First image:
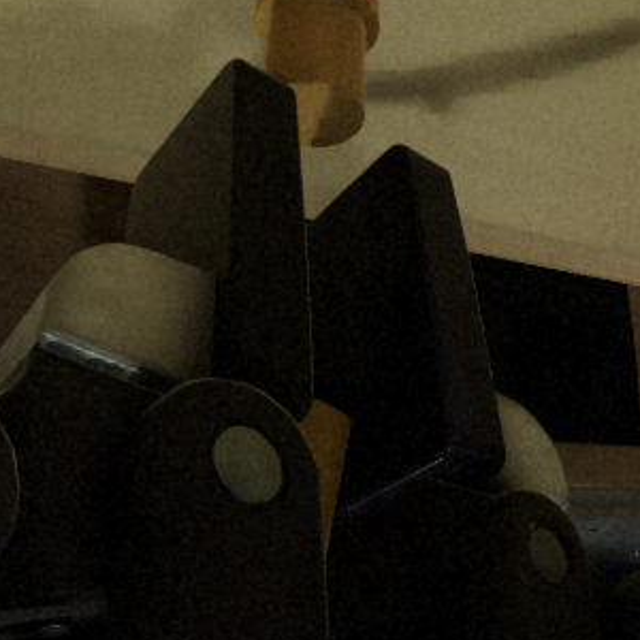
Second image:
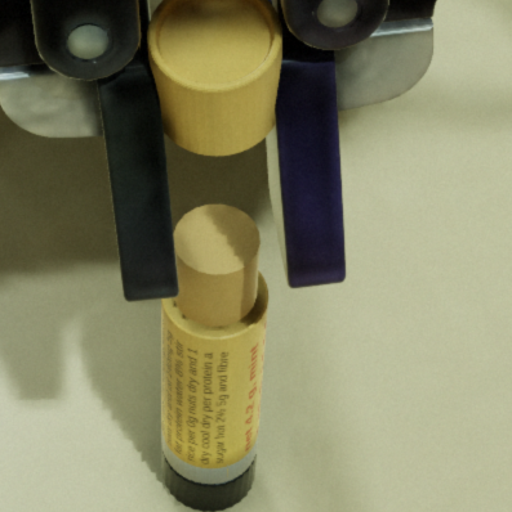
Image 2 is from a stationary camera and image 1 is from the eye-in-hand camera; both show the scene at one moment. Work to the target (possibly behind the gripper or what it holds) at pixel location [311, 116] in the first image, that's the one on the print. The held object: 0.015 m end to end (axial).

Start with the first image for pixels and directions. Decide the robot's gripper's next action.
Tilt the held object's rear end 7° right and 4° toward the camera, pivoting on its leading end. Move the held object 2.0 mm right and 1.5 mm toward the camera. Then push it straight on.
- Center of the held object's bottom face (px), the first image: (269, 404)
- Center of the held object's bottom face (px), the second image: (217, 102)
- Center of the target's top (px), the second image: (216, 238)
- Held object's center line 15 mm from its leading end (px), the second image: (214, 34)
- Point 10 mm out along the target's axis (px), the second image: (218, 194)
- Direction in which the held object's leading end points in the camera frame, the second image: [0.10, 0.47, 0.87]
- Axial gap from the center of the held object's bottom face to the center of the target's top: 32.0 mm
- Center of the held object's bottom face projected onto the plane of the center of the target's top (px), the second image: (212, 253)
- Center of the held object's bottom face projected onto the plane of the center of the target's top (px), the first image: (292, 123)
